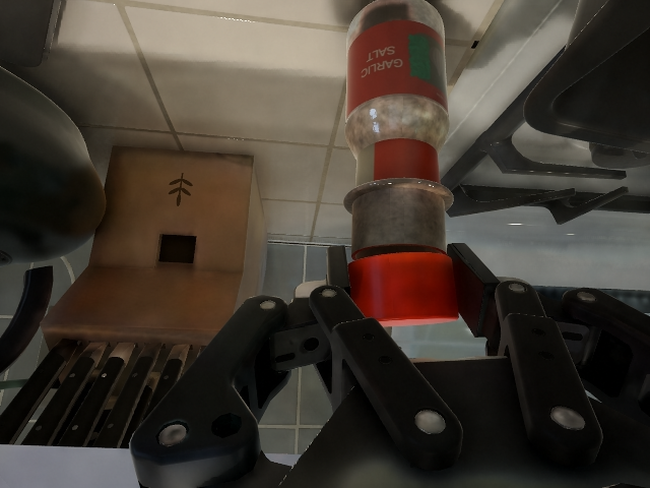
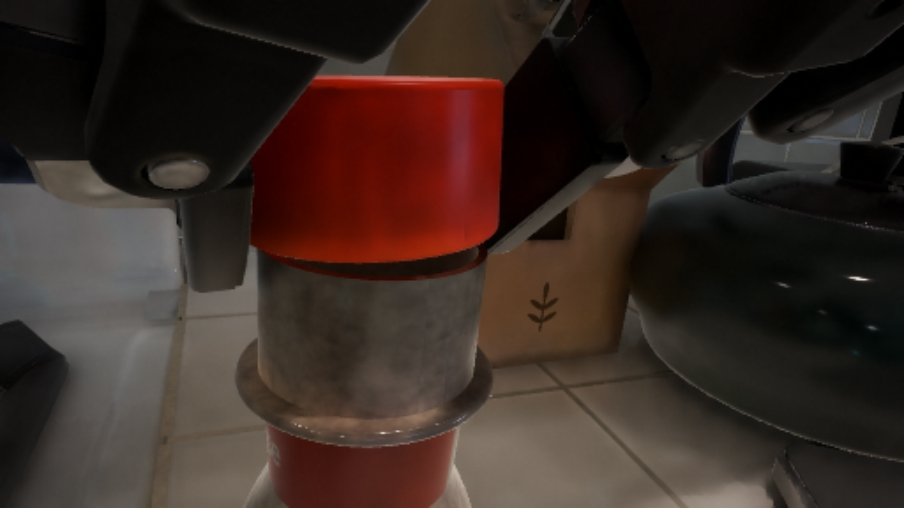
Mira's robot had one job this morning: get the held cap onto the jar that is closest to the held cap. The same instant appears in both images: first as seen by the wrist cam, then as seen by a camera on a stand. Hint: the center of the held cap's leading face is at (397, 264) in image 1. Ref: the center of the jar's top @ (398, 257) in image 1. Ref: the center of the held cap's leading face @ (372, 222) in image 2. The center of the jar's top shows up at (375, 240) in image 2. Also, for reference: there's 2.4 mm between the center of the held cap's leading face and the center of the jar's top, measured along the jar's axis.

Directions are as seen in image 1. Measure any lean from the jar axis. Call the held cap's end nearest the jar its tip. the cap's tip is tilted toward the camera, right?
yes
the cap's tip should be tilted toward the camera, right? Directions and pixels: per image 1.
no
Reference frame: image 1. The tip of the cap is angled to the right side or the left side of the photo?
It is angled to the left side.
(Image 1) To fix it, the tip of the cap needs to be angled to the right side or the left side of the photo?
It needs to be angled to the right side.
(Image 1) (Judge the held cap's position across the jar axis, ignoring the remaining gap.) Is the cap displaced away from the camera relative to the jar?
Yes
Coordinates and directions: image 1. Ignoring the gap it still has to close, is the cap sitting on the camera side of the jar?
No
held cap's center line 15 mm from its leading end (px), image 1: (400, 301)
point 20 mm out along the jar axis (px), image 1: (399, 307)
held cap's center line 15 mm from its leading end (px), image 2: (369, 132)
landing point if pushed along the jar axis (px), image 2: (371, 236)
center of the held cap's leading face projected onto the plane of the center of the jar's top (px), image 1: (397, 258)
